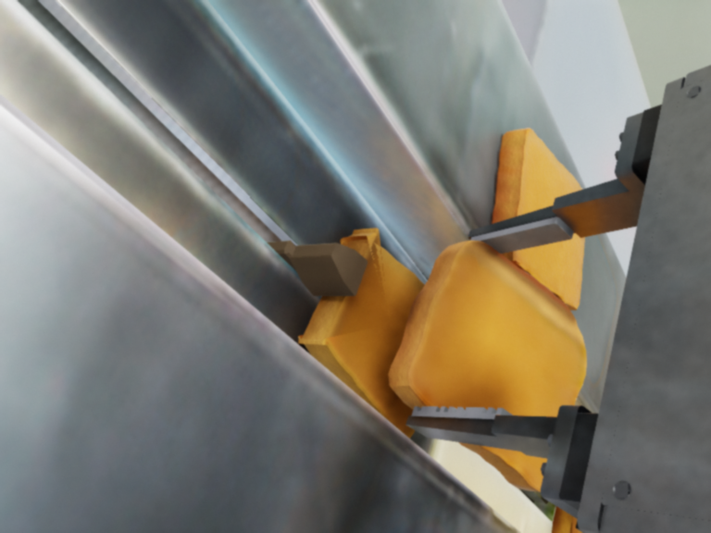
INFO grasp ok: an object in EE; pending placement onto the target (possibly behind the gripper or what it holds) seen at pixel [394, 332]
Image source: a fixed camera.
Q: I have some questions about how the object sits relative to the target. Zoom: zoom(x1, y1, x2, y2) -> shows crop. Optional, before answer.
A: zoom(290, 123, 700, 533)
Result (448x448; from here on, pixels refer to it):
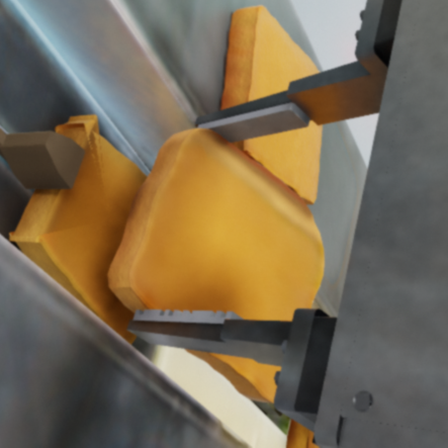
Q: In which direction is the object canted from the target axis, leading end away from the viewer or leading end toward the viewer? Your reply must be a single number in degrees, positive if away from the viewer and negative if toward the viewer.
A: 17
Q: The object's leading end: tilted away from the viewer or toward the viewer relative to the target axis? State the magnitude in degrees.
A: 17 degrees away
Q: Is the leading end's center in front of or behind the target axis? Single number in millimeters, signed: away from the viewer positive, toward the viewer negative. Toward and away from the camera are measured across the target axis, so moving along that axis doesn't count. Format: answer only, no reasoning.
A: 24
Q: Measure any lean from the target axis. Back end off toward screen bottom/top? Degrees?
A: Toward screen top, 5°
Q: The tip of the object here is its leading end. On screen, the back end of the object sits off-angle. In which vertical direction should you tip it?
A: Down
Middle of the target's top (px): (114, 228)
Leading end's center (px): (215, 259)
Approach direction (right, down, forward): [-0.80, 0.03, 0.60]
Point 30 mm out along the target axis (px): (184, 230)
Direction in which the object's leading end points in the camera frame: [-0.60, 0.15, 0.79]
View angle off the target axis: 57 degrees
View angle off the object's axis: 48 degrees
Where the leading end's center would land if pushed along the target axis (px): (146, 255)
